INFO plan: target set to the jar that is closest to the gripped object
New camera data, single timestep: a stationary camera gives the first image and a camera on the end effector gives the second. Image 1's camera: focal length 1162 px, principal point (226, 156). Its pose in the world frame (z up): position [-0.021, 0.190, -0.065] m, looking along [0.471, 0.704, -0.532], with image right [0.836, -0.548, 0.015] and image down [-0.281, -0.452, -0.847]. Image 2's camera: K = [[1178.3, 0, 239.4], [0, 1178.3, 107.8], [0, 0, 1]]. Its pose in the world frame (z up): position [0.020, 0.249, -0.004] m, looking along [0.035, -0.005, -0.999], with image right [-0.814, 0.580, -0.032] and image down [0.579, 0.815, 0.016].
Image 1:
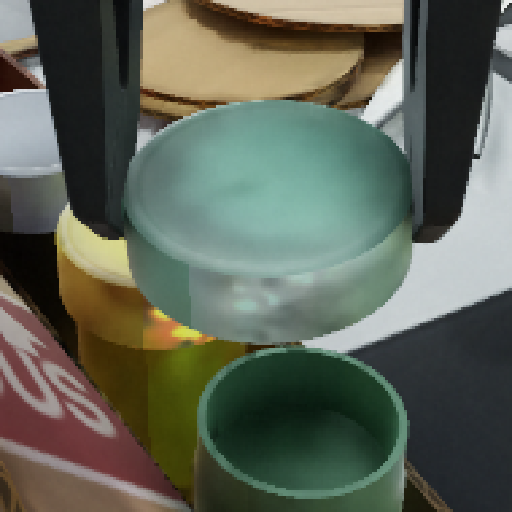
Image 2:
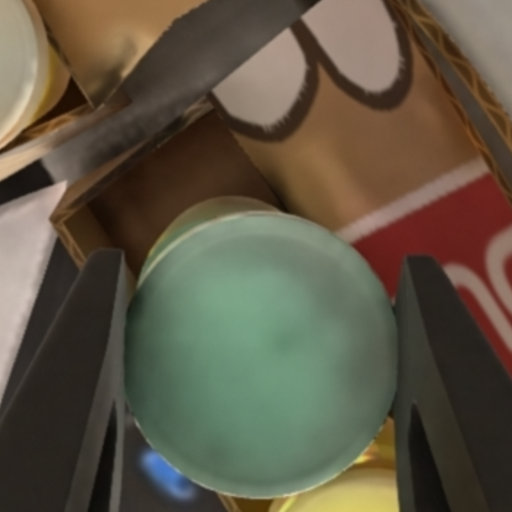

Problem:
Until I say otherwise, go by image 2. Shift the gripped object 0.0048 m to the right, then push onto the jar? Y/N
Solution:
No. That move goes the wrong way. Tilt the gripped object's tail end 3.3 degrees to the left and 3.8 degrees toward the bottom of the picture, pivoting on its leading end. Move the gripped object 0.0048 m to the left. Then slide it straight on.
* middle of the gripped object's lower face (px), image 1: (269, 244)
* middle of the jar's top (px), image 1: (302, 416)
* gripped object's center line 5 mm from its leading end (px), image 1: (268, 207)
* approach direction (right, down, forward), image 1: [-0.01, 0.85, 0.53]
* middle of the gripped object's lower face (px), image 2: (257, 343)
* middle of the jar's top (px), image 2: (225, 308)
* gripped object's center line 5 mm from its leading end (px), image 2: (259, 350)
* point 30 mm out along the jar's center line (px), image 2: (214, 357)
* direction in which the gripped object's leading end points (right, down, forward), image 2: [-0.03, 0.05, 1.00]
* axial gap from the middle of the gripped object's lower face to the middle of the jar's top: 0.0259 m
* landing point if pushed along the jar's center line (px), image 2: (261, 303)
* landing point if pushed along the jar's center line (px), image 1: (261, 418)
